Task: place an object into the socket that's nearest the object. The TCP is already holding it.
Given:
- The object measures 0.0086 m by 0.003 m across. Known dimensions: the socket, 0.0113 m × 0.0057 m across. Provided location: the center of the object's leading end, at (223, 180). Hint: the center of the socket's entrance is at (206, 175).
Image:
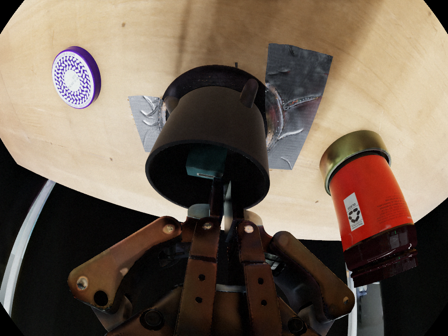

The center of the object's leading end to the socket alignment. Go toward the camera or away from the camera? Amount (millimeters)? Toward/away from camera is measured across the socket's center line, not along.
Unclear from this view: probably between 5.0 mm toward and 7.0 mm away. A closer look or another angle would help.

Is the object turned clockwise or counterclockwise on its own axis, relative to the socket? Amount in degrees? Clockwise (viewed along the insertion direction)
Unclear from this view: probably between 51.0 degrees clockwise and 9.0 degrees clockwise. A closer look or another angle would help.

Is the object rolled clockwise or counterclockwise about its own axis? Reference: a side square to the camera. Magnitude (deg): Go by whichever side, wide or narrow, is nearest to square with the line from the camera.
Can't tell exactly from this view: somewhere between 45.0 degrees clockwise and 4.0 degrees clockwise. A closer look or another angle would help.
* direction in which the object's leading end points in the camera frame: [0.13, -0.94, 0.32]
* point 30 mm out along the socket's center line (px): (199, 215)
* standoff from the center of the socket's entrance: 1.4 mm
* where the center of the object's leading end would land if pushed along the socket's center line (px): (224, 179)
